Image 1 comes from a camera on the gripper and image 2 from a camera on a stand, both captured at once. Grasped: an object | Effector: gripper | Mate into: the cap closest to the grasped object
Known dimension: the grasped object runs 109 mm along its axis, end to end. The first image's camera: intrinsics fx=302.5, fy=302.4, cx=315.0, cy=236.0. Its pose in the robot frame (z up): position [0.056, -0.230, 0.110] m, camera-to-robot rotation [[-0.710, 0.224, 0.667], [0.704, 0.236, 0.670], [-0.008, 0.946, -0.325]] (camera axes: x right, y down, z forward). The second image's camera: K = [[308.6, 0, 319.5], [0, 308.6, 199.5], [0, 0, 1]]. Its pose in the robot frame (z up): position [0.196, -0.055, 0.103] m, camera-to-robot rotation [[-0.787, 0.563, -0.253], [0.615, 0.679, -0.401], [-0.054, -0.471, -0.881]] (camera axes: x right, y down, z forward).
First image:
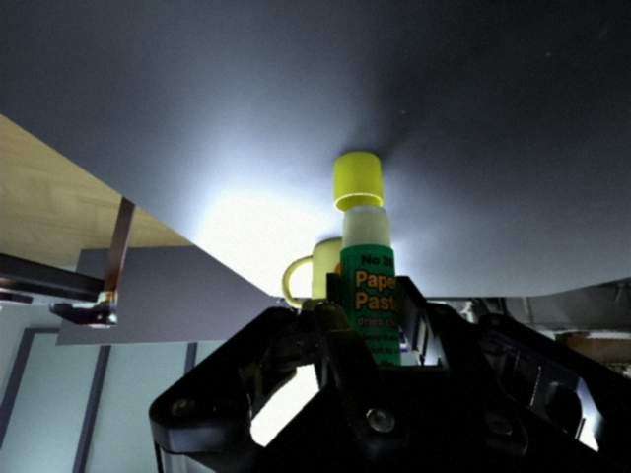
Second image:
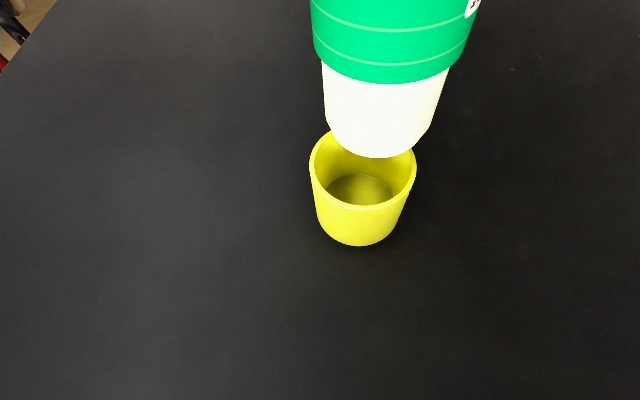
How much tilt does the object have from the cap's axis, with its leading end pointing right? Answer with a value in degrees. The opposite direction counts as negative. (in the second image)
1.2

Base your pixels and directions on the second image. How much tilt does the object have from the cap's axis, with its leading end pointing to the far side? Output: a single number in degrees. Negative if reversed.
-2.1

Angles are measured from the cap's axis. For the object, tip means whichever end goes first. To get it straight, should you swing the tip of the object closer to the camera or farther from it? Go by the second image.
farther

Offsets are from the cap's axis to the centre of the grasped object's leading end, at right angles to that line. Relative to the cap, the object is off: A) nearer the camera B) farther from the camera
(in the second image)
B

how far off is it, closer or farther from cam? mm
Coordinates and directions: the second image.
farther, 7.1 mm
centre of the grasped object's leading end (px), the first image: (365, 213)
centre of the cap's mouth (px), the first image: (358, 204)
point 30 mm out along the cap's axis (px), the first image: (360, 250)
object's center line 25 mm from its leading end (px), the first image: (366, 253)
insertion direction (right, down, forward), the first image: [0.01, -0.95, 0.32]
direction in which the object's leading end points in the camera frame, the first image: [0.03, -0.93, 0.36]
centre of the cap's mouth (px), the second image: (362, 162)
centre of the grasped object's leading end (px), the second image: (376, 123)
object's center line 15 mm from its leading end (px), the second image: (382, 75)
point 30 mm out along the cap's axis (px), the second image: (372, 75)
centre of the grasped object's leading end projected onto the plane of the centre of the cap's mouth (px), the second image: (372, 143)
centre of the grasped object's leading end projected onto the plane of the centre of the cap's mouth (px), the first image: (364, 199)

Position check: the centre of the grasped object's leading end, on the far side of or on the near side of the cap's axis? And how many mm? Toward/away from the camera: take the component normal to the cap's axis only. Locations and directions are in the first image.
near side, 6.4 mm

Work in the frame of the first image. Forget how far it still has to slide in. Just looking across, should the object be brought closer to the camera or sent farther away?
farther away
